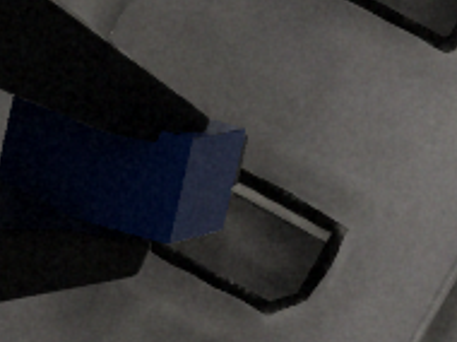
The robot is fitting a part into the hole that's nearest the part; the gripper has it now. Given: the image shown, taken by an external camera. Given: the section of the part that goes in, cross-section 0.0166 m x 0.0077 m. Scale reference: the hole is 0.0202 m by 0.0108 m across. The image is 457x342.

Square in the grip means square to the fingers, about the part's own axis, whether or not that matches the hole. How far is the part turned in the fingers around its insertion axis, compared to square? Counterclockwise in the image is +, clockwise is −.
12.5°
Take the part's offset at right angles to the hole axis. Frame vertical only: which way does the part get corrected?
Toward the bottom
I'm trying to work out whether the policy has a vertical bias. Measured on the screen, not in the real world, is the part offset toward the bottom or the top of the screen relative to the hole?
Top
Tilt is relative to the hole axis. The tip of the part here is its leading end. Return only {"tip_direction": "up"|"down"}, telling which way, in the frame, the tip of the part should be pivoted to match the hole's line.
{"tip_direction": "down"}
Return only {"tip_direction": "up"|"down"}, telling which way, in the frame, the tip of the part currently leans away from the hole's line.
{"tip_direction": "up"}
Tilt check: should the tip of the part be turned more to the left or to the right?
left
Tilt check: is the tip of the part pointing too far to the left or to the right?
right
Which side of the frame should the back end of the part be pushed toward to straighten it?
Right
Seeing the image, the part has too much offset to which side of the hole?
The left
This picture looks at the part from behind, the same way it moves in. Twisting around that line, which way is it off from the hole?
Counterclockwise.
